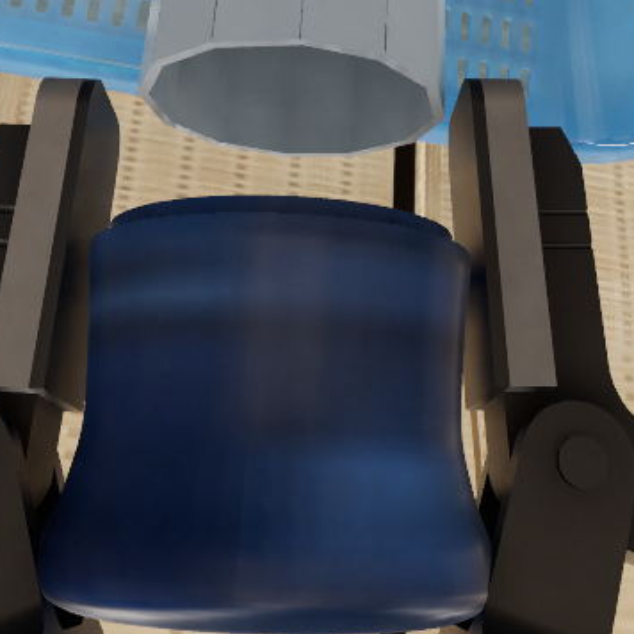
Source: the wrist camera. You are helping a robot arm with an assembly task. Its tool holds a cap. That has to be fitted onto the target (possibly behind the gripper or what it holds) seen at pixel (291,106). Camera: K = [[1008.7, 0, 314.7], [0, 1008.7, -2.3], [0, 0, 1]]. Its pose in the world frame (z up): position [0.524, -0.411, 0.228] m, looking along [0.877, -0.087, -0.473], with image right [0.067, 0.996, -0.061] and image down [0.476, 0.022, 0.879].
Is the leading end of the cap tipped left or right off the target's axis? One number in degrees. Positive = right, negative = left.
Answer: -2
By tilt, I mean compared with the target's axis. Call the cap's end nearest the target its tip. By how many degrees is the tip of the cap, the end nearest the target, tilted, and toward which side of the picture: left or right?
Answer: 2° to the left
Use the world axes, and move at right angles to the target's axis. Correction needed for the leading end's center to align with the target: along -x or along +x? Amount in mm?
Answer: -x, 3 mm
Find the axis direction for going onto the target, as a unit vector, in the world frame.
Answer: [0.00, 0.00, -1.00]
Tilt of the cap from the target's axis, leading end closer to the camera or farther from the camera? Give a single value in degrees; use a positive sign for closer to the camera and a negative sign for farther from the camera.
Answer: 3
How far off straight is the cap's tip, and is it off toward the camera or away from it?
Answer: 3°, toward the camera
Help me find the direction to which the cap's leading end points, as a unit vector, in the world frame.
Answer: [-0.06, -0.03, -1.00]
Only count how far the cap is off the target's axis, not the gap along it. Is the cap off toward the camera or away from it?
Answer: away
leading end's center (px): (281, 237)
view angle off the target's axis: 68°
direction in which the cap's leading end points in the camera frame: [0.03, -0.90, 0.43]
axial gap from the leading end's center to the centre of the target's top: 16 mm
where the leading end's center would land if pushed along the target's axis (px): (290, 114)
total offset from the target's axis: 3 mm
